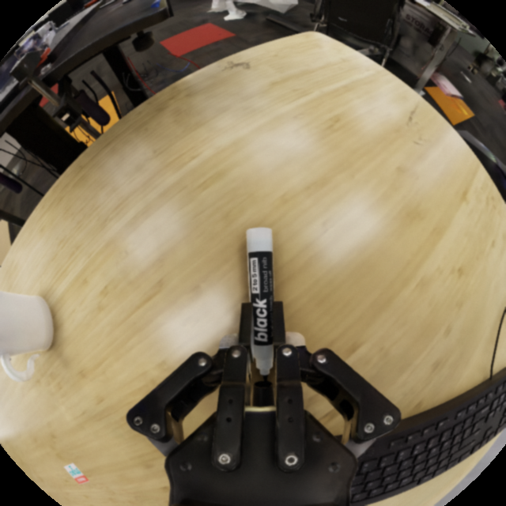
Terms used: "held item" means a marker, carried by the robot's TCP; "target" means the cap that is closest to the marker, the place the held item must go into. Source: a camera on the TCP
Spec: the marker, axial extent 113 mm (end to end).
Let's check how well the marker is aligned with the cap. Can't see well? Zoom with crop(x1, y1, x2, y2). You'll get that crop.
crop(230, 300, 330, 400)
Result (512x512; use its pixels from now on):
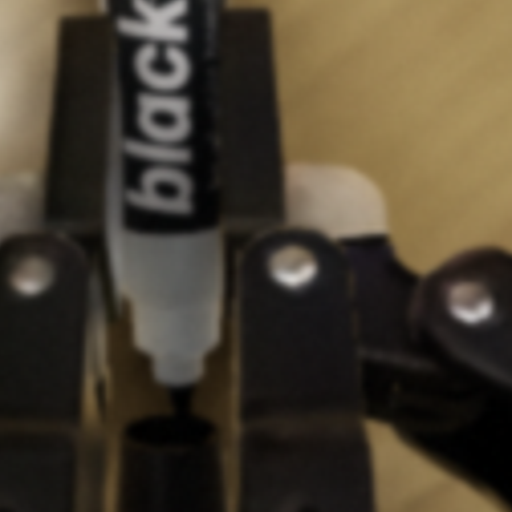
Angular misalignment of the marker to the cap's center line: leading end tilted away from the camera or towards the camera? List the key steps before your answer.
If it were straight, the marker would be seen about 67° from end-on
It's seen about 62° from end-on
Its rear end leans 67 - 62 = 5° towards the camera, so its leading end points away from the camera
Answer: away
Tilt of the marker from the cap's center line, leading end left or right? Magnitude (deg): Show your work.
Leading end at [180, 417]
50 mm back along its center line: [169, 96]
If it were straight, that would be at [172, 91]
The difference has a component of 3.3 px left
At about 7.23 px/mm, that's 3.3 / 7.23 = 0.5 mm
Its rear end leans asin(0.5 / 50) = 1° that way, so its leading end points right
Answer: 1° right
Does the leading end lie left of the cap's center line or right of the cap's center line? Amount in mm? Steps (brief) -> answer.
Leading end at [180, 417], cap at [170, 430]
Gap along the axis ≈ 1.5 mm
Pushed straight in, it lands at [180, 426]
Its miss has a component of 10.6 px right
Scale that way ≈ 6.93 px/mm
Offset = 10.6 / 6.93 = 1.5 mm
Answer: 1.5 mm right
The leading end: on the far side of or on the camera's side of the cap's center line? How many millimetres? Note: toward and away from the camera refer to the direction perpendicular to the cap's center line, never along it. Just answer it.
1.6 mm to the far side
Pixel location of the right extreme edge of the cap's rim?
[215, 429]
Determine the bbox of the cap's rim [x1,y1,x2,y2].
[124, 414, 215, 448]
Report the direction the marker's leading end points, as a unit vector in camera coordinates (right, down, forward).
[0.04, 0.99, -0.11]
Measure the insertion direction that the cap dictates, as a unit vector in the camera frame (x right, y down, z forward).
[0.03, 0.98, -0.19]
